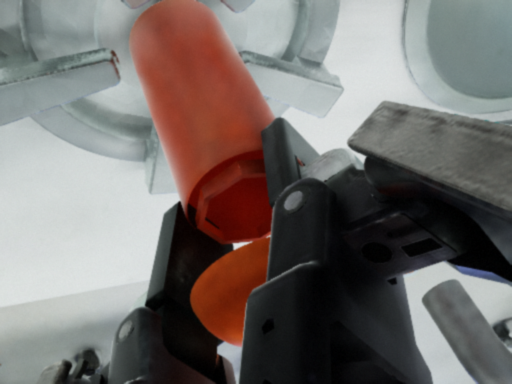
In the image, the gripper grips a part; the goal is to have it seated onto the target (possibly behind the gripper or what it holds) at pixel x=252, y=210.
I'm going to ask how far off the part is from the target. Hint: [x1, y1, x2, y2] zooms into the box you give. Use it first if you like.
[120, 70, 390, 340]
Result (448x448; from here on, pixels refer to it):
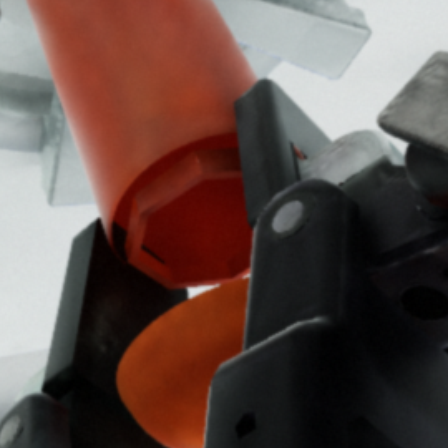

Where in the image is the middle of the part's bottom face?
(240, 347)

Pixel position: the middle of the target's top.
(219, 232)

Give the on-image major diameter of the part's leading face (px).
255 px

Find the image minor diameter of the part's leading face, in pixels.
122 px

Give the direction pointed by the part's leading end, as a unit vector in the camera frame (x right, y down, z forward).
[-0.28, -0.74, 0.61]

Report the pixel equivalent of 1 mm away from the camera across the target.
3.8

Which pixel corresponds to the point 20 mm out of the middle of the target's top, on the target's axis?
(256, 337)

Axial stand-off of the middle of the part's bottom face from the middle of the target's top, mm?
22.3 mm

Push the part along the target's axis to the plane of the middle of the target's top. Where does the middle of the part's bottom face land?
(199, 228)

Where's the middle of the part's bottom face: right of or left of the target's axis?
Left

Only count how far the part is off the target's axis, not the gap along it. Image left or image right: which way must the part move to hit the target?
Image right

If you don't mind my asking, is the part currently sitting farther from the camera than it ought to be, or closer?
closer

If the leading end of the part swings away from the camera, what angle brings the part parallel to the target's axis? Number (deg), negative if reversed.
1.2

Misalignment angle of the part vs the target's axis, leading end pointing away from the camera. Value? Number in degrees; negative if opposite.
-1.2
